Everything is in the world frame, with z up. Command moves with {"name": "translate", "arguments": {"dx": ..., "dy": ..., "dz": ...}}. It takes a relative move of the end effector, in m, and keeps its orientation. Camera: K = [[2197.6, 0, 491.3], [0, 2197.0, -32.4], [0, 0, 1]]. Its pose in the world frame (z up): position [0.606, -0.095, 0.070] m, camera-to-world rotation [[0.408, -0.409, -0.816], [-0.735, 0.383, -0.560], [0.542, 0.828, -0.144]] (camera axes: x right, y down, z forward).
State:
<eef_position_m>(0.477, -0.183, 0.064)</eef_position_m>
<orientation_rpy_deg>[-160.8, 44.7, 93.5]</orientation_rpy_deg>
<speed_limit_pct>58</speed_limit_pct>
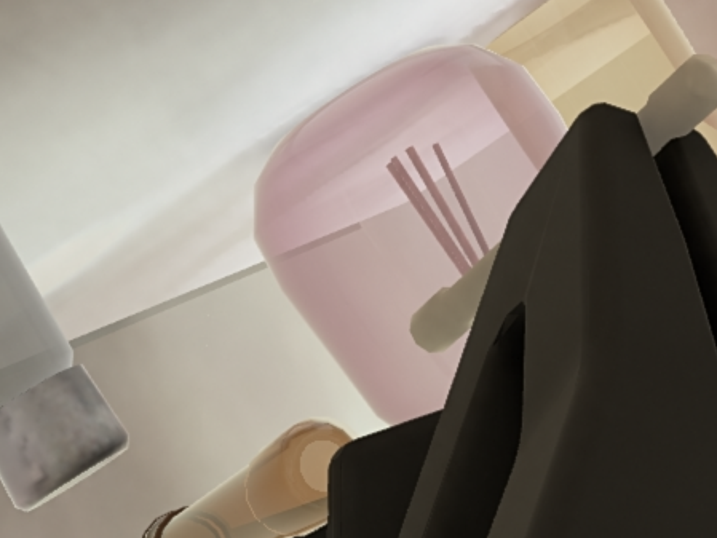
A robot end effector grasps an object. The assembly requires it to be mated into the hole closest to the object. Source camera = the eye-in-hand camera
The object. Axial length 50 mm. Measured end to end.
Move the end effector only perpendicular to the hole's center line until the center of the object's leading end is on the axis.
{"name": "translate", "arguments": {"dx": 0.000, "dy": 0.004, "dz": 0.003}}
